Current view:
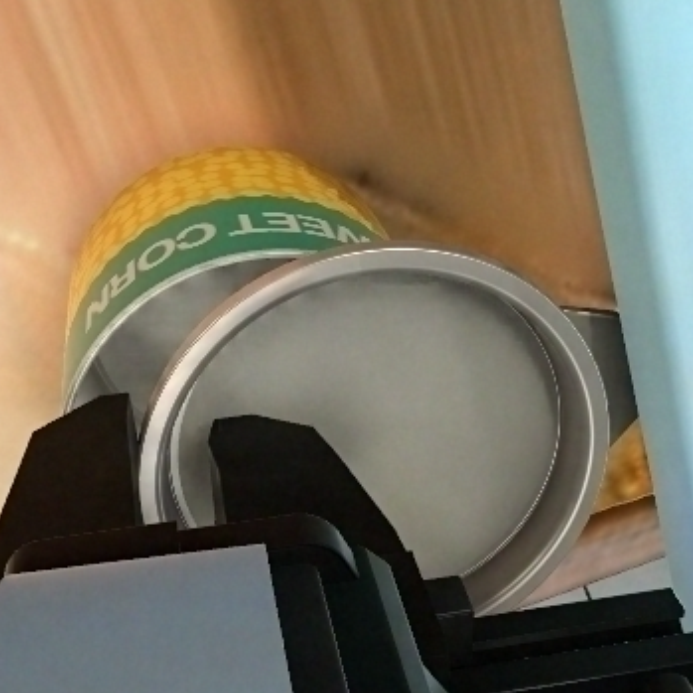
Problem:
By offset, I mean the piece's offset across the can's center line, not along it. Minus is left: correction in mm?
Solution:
-12 mm
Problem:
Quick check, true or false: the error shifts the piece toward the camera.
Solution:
True
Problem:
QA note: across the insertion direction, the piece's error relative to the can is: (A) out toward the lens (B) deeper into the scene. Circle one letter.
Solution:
A
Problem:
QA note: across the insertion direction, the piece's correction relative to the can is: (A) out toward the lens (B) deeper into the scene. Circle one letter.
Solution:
B
